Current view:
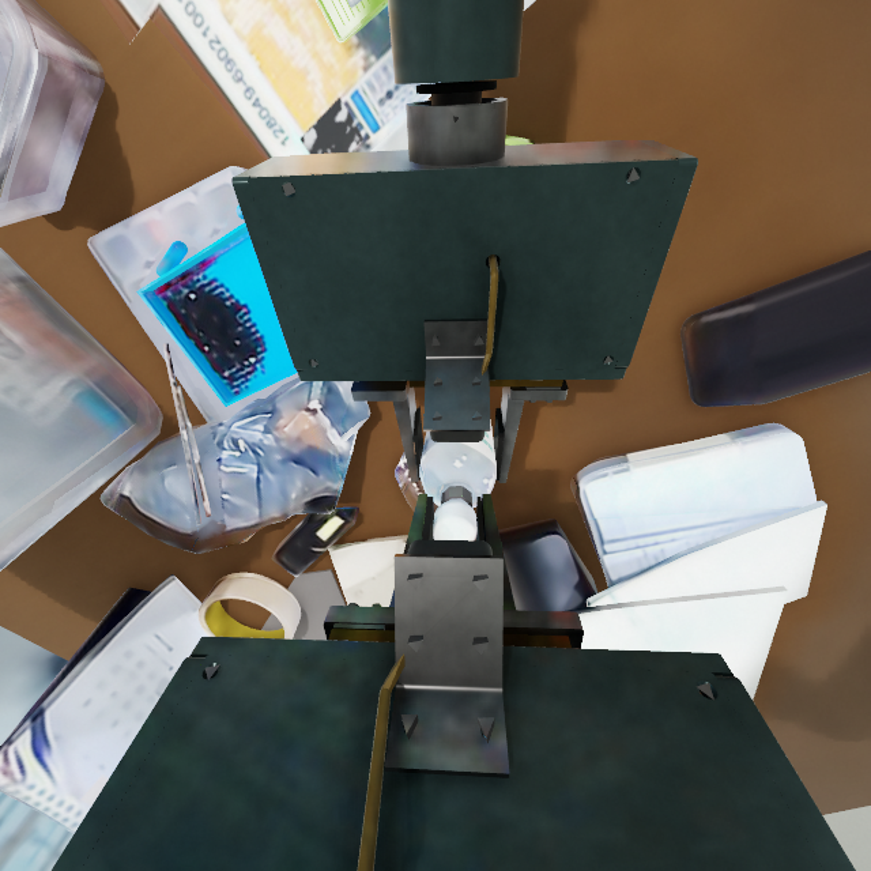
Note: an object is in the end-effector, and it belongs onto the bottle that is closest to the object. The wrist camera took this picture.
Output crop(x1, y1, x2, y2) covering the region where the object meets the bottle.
crop(400, 440, 540, 580)
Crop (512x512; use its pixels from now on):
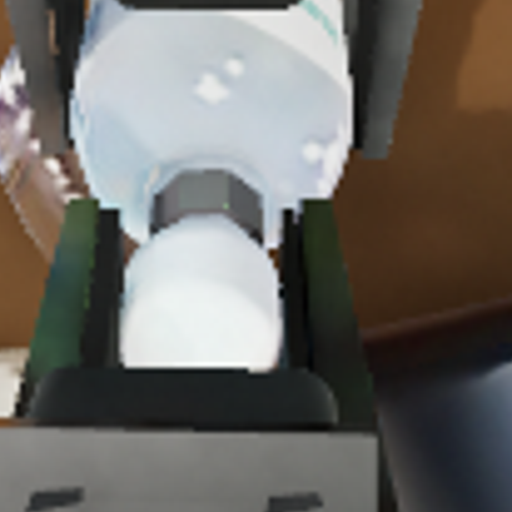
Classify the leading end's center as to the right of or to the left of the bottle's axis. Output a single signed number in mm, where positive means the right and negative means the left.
-1
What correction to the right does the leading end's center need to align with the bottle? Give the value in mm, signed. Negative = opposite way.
1
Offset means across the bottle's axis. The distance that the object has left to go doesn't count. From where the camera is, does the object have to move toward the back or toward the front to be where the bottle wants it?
front
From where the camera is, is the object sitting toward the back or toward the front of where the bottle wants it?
back
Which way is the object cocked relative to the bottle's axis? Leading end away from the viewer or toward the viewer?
Away
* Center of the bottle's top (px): (207, 255)
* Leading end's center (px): (200, 291)
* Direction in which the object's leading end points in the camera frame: [0.07, -0.35, 0.94]
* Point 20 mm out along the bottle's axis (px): (204, 353)
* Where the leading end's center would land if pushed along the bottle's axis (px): (201, 271)
